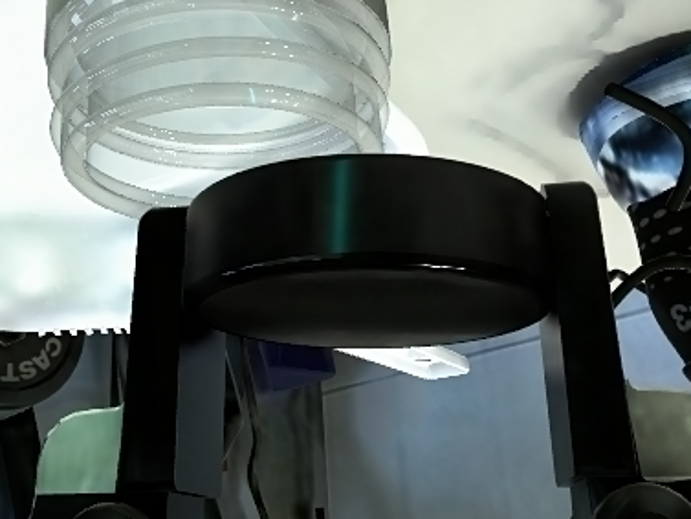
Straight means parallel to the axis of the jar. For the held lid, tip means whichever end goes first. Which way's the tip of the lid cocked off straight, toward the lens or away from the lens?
Toward
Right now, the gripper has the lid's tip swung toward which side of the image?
Right
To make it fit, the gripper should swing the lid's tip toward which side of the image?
Left
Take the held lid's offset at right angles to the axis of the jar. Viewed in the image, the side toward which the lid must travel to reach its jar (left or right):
Left
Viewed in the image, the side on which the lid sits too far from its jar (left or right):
Right
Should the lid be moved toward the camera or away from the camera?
toward the camera
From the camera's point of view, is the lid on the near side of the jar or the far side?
The far side.
